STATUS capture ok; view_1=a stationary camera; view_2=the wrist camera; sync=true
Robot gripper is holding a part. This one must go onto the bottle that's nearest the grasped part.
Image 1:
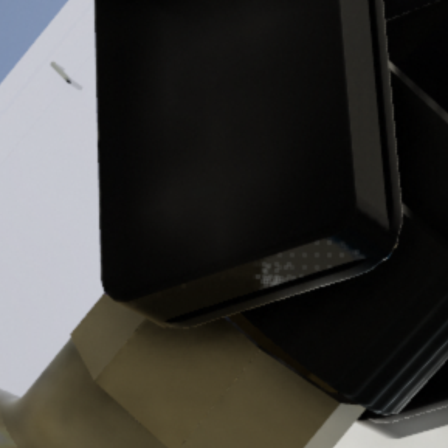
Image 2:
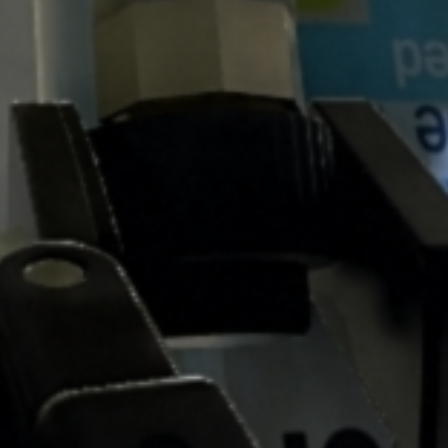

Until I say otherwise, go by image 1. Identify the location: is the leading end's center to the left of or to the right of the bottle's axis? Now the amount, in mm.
0.5 mm left
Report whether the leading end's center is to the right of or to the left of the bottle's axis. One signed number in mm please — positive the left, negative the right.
+0.5
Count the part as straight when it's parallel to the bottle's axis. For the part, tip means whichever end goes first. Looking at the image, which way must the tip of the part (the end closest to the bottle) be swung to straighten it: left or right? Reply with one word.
right
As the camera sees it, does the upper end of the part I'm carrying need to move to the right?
No
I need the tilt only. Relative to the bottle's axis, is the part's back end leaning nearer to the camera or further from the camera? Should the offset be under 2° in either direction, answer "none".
none
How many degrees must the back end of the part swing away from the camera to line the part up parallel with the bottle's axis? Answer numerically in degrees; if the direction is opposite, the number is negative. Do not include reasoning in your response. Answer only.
+1
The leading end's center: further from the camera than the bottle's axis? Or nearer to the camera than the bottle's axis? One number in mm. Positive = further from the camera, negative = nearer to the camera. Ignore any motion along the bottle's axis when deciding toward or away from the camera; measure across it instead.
-0.5
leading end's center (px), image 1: x=269, y=301
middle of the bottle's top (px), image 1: x=261, y=322
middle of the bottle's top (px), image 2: x=202, y=120
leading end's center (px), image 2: x=197, y=136
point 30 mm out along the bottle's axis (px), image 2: x=230, y=422
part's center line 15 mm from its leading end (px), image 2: x=211, y=283
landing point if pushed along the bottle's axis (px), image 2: x=195, y=119
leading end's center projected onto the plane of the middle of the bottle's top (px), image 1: x=255, y=318
